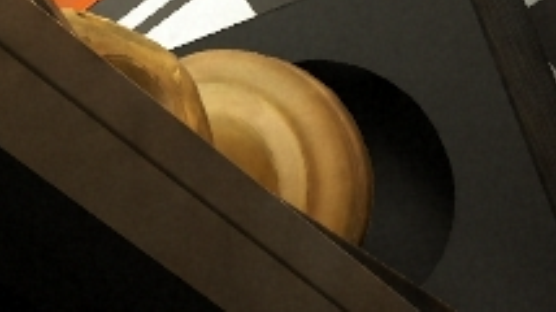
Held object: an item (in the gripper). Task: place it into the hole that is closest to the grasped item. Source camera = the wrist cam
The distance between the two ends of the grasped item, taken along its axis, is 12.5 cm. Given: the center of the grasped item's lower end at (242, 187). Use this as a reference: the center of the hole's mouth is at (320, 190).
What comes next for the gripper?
Tilt the item's tail end 3 deg down in the image, pivoting on its leading end. Then guide it straight in.
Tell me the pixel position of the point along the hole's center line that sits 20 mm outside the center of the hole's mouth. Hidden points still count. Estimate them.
(275, 188)
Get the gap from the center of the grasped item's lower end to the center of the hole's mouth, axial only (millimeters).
33.1
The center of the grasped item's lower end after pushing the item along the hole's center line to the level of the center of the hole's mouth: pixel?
(321, 189)
